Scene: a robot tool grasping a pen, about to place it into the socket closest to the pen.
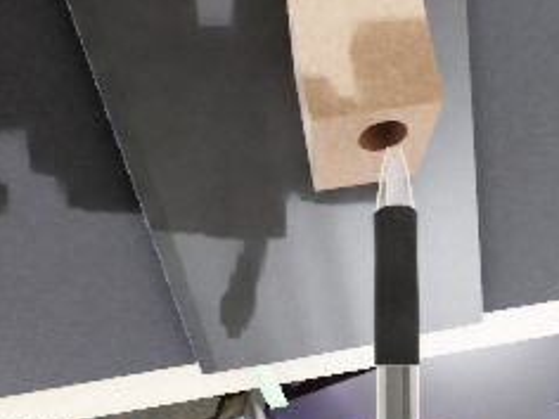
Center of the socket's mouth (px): (382, 136)
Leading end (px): (394, 148)
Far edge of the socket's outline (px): (385, 149)
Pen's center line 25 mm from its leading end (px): (395, 244)
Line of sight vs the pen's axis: 61°
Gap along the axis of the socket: 0.0062 m
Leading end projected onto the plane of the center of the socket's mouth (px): (389, 126)
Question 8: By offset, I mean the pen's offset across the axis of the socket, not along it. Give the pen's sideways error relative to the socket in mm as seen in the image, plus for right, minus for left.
+2.2 mm
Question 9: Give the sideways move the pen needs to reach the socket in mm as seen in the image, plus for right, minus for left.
-2.2 mm
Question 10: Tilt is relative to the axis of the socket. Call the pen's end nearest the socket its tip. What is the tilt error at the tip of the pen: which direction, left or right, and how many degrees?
Right, 10°
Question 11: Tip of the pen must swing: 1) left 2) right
1
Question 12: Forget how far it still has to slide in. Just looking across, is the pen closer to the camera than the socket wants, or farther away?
closer
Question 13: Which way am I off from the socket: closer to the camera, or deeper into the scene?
Closer to the camera.
